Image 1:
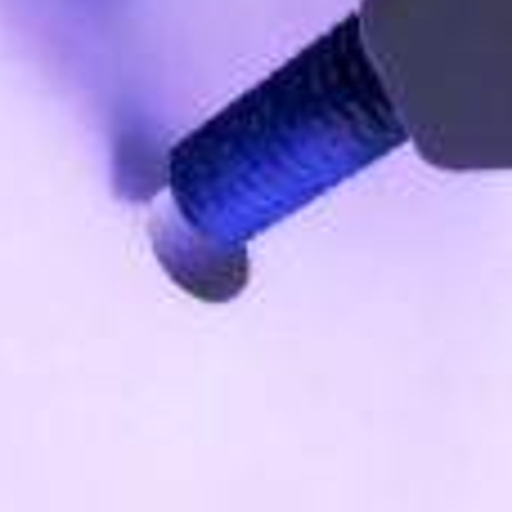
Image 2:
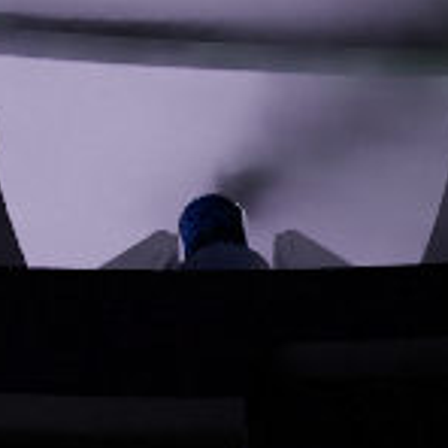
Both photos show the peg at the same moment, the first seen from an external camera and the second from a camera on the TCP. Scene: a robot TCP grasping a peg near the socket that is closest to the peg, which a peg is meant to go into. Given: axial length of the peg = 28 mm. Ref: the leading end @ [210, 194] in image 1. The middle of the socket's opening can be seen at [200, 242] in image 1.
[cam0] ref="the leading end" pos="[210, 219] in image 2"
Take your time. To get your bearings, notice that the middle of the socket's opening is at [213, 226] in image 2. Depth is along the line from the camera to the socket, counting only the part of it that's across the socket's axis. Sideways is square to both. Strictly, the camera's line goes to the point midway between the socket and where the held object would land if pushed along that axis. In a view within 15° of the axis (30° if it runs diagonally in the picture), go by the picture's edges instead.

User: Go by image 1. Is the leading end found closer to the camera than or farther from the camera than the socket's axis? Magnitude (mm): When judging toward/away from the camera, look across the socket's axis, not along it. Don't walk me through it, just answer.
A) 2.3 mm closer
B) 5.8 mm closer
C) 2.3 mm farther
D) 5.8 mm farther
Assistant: A
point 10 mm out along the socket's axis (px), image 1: [296, 175]
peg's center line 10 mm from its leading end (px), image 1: [318, 120]
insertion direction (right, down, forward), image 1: [-0.65, 0.38, 0.65]
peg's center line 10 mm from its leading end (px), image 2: [216, 251]
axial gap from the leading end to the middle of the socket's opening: 5.2 mm
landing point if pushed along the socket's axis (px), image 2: [208, 204]
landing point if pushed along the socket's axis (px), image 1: [162, 229]
